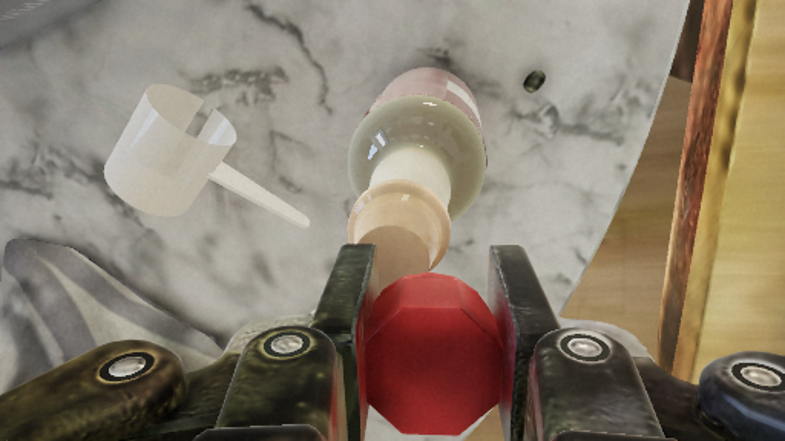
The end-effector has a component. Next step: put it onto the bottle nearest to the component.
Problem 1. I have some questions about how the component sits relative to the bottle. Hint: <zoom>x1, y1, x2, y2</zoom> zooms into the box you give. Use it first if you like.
<zoom>300, 110, 610, 420</zoom>
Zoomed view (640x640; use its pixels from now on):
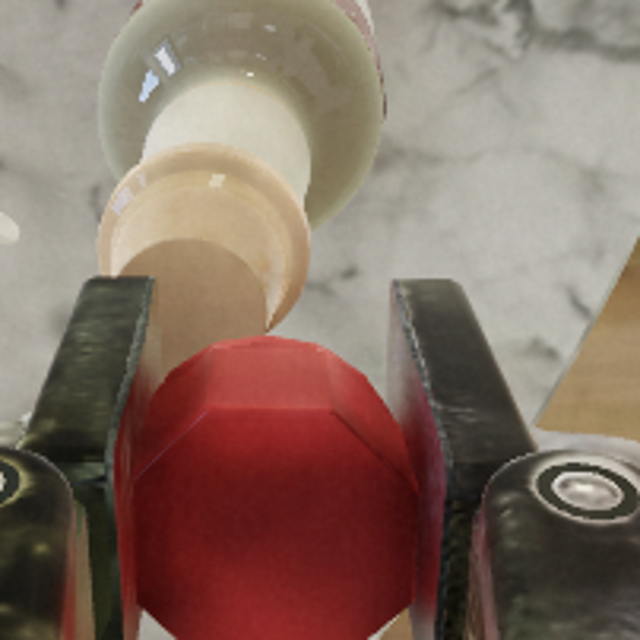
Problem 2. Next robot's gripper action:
Tilt the component's back end 3 degrees left and 5 degrees away from the camera, pivoting on its leading end. Shift the component 10.0 mm left. Then slide it straight on.
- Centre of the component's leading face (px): x=266, y=461
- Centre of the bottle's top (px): x=187, y=313
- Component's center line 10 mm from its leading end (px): x=268, y=515
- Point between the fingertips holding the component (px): x=267, y=369
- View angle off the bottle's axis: 24 degrees
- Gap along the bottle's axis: 27.7 mm
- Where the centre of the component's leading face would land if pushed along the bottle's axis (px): x=277, y=331
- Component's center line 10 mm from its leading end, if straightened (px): x=261, y=523
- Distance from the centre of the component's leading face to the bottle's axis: 10.0 mm
